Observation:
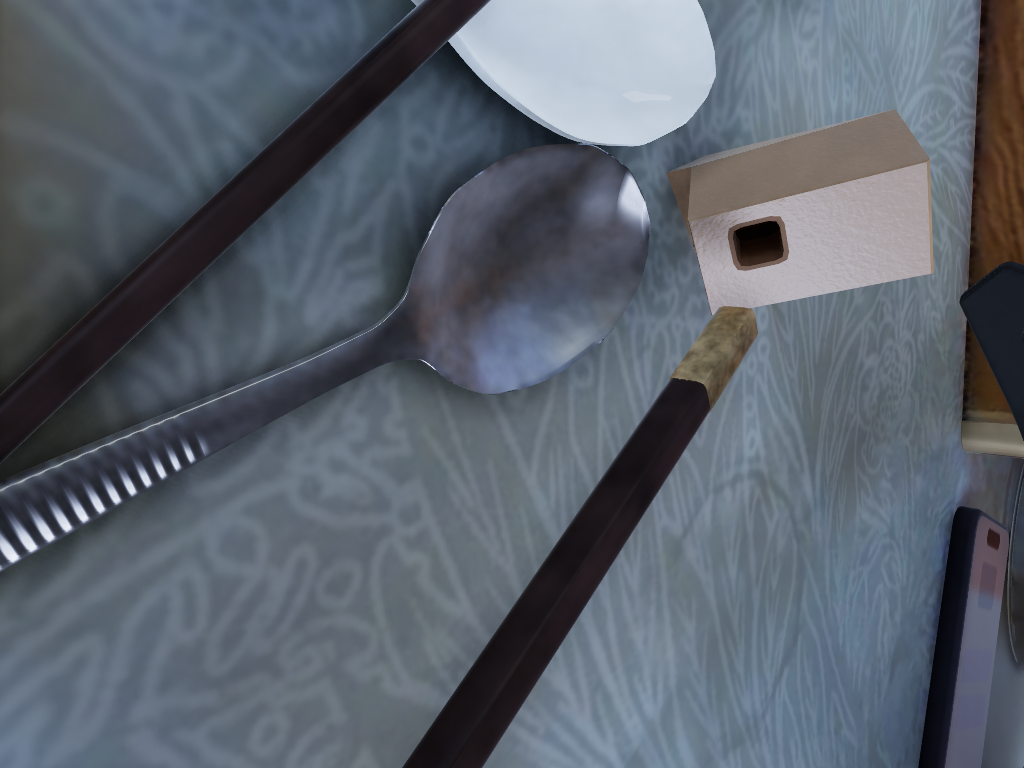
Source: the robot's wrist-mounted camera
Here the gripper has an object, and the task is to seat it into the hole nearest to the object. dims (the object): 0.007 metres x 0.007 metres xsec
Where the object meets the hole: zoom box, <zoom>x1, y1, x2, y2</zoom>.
<zoom>600, 180, 890, 470</zoom>
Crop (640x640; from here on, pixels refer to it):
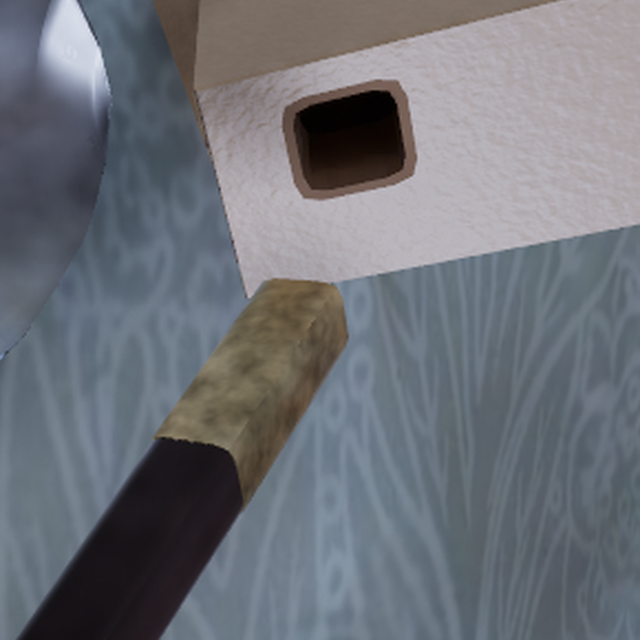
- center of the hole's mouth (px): (349, 141)
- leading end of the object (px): (308, 307)
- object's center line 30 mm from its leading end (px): (150, 546)
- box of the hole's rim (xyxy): [289, 85, 408, 195]
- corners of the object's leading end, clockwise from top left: (262, 270), (345, 275), (355, 344), (274, 336)
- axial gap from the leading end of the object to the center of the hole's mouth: 14 mm
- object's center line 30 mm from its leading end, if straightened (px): (321, 545)
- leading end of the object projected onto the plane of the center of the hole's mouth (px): (304, 222)
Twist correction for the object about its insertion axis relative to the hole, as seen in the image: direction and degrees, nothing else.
counterclockwise 3°
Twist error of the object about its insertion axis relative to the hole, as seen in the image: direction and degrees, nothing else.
clockwise 3°
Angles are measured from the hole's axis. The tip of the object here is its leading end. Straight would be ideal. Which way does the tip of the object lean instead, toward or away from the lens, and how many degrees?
Toward the lens, 3°
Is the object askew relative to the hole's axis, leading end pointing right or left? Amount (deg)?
right, 23 degrees
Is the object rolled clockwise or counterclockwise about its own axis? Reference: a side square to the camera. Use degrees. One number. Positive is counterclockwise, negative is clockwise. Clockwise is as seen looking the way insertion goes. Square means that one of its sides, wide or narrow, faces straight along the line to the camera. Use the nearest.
33
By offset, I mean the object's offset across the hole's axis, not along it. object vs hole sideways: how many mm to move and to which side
4 mm, right
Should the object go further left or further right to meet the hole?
right
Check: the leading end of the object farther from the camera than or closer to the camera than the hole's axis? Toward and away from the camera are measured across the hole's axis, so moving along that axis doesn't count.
farther
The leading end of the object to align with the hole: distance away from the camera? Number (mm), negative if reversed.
-7
